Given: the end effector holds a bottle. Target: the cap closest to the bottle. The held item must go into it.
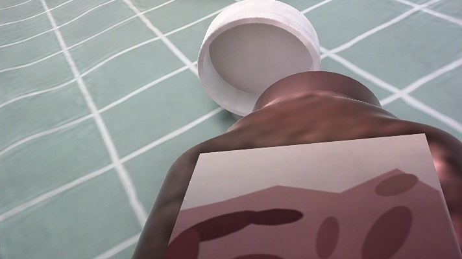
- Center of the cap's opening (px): (257, 72)
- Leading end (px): (315, 126)
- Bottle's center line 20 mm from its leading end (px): (315, 174)
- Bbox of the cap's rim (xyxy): [203, 23, 313, 114]
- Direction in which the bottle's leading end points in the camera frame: [0.19, -0.57, 0.80]
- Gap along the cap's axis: 26.3 mm
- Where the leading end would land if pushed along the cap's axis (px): (315, 72)
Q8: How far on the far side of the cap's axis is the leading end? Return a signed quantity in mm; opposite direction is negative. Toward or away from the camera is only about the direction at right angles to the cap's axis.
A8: -1.6
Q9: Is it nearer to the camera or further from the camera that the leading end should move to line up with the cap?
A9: Further
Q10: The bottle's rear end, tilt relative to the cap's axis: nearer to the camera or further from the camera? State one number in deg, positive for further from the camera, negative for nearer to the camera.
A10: -6
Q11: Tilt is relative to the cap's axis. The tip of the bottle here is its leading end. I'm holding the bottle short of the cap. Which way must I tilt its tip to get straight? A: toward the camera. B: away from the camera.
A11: A
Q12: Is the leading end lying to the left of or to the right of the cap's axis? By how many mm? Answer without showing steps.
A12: 18.6 mm right
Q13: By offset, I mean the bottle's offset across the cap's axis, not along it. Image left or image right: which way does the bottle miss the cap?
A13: Image right
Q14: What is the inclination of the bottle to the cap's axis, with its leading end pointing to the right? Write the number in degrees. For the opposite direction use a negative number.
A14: 1
